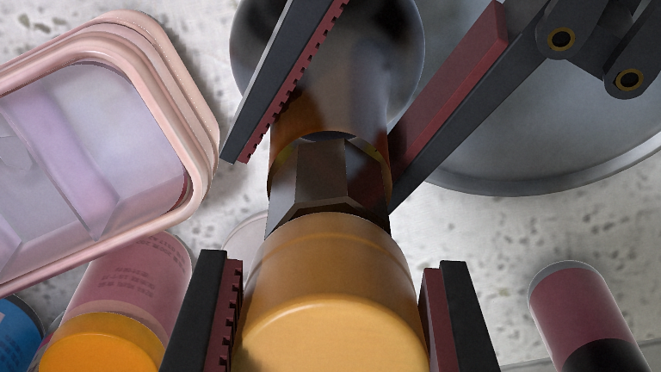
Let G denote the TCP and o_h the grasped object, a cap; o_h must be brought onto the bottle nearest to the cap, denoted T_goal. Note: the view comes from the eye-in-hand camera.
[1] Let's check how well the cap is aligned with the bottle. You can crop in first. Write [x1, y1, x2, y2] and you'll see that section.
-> [160, 42, 490, 372]
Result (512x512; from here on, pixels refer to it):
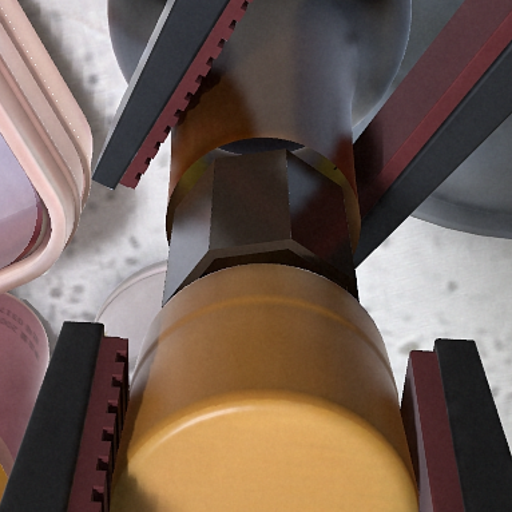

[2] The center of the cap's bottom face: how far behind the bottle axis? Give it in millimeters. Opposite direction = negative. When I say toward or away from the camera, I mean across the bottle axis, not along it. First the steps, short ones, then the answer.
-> Leading end at [263, 375], bottle at [264, 330]
Gap along the axis ≈ 6.9 mm
Pushed straight on, it lands at [262, 345]
Its miss has a component of 15.6 px away from the viewer
Scale that way ≈ 6.15 px/mm
Offset = 15.6 / 6.15 = 2.5 mm
So: 2.5

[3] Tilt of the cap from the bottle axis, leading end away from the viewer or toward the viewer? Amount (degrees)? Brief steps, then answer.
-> Leading end at [263, 375]
20 mm back along its center line: [263, 465]
If it were straight, that would be at [263, 476]
The difference has a component of 10.2 px toward the viewer
At about 6.77 px/mm, that's 10.2 / 6.77 = 1.5 mm
Its back end leans asin(1.5 / 20) = 4° that way, so its leading end points away from the viewer
So: Away, 4°

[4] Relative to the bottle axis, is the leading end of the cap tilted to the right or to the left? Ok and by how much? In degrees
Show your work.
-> Leading end at [263, 375]
20 mm back along its center line: [263, 465]
If it were straight, that would be at [263, 476]
The difference has a component of 0.5 px to the left
At about 8.66 px/mm, that's 0.5 / 8.66 = 0.1 mm
Its back end leans asin(0.1 / 20) = 0° that way
So: 0°

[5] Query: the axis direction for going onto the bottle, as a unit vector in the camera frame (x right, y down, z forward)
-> [-0.01, -0.47, 0.88]

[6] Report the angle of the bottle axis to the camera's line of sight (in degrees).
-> 33°

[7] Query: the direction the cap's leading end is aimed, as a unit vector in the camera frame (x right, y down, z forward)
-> [0.00, -0.40, 0.92]

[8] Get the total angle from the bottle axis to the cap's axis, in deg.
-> 4°
